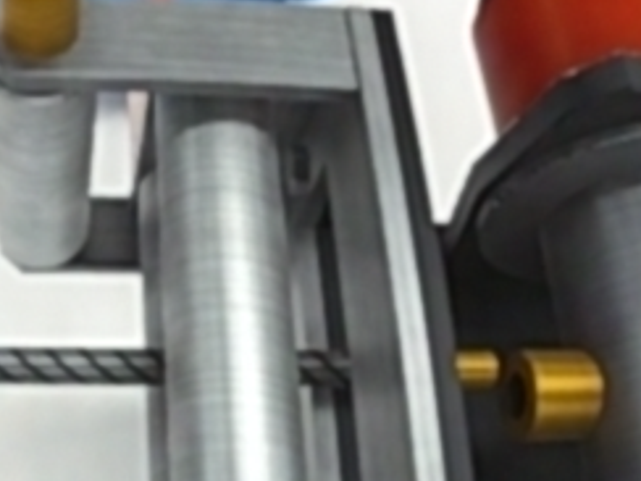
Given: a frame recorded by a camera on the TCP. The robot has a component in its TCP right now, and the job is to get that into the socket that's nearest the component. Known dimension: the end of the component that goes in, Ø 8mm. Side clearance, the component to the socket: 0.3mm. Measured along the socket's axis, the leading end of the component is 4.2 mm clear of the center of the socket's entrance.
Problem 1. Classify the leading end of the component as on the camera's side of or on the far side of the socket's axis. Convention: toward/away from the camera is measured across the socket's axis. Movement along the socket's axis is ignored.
far side
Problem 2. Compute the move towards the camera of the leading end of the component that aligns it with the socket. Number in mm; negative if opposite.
4.3
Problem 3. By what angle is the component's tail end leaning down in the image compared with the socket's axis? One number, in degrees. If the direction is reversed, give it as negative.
0
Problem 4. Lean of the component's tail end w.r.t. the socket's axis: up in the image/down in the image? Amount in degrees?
0 deg
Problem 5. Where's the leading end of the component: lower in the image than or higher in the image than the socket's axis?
higher
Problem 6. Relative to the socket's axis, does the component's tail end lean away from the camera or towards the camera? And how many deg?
0 deg
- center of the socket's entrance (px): [517, 396]
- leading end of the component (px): [492, 369]
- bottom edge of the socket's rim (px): [517, 417]
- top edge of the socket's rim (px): [517, 374]
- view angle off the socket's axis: 63 deg
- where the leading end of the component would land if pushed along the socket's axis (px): [508, 369]
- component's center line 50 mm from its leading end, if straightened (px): [277, 370]
